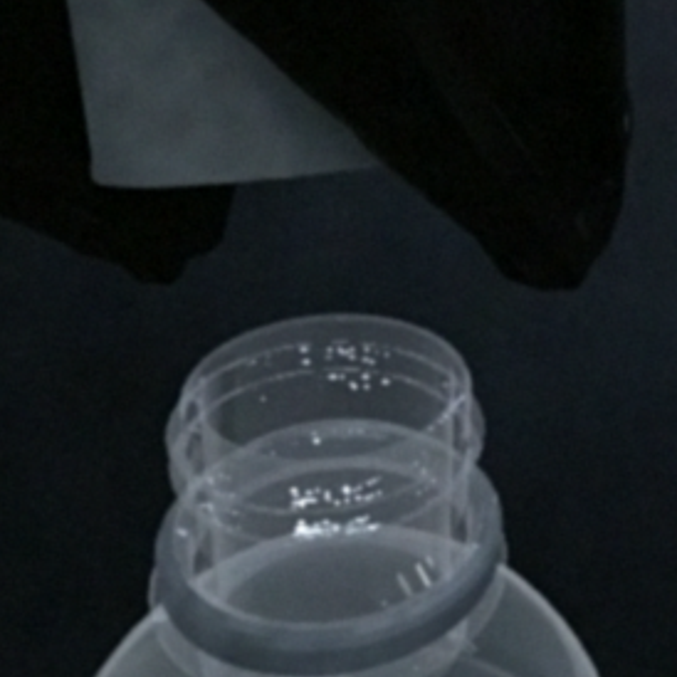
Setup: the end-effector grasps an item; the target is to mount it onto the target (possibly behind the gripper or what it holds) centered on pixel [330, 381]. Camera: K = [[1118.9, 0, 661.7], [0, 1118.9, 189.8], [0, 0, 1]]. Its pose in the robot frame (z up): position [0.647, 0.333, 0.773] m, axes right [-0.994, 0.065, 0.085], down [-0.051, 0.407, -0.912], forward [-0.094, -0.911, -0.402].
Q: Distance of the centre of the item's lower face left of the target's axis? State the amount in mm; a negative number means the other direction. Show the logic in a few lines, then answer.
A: Leading end at (325, 150), target at (330, 381)
Gap along the axis ≈ 25.6 mm
Pushed straight on, it lands at (336, 435)
Its miss has a component of 4.1 px right
Scale that way ≈ 12.12 px/mm
Offset = 4.1 / 12.12 = 0.3 mm
Answer: -0.3

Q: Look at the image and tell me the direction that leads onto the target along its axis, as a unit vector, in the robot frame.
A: [0.00, 0.00, -1.00]

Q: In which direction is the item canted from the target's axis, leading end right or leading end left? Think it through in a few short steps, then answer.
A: Leading end at (325, 150)
10 mm back along its center line: (306, 14)
If it were straight, that would be at (320, 19)
The difference has a component of 13.9 px left
At about 14.64 px/mm, that's 13.9 / 14.64 = 0.9 mm
Its rear end leans asin(0.9 / 10) = 5° that way, so its leading end points right
Answer: Right

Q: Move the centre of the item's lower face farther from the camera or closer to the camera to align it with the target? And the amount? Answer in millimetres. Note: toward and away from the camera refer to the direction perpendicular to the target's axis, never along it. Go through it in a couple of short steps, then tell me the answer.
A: Leading end at (325, 150), target at (330, 381)
Gap along the axis ≈ 25.6 mm
Pushed straight on, it lands at (336, 435)
Its miss has a component of 54.0 px closer to the camera
Scale that way ≈ 6.7 px/mm
Offset = 54.0 / 6.7 = 8.1 mm
Answer: 8.1 mm farther

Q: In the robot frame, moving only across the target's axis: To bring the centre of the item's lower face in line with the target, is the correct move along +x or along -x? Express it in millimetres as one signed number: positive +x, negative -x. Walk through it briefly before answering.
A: Move right ≈ -0.3 mm, along [-0.98, -0.22, 0.00]
Move farther from the camera ≈ 8.1 mm, along [0.22, -0.98, 0.00]
x: -0.3 × -0.98 + 8.1 × 0.22 = 2.1 mm
Answer: 2.1

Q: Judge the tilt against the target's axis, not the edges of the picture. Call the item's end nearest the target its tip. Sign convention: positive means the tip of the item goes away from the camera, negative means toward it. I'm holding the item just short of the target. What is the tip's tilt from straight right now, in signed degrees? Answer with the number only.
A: -17

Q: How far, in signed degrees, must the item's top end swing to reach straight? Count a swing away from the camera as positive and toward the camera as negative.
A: -17°

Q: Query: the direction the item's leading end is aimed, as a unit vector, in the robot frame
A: [-0.16, 0.27, -0.95]

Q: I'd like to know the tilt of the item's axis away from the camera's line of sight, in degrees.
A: 85

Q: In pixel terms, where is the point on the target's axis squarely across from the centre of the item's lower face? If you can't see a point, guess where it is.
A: (319, 112)
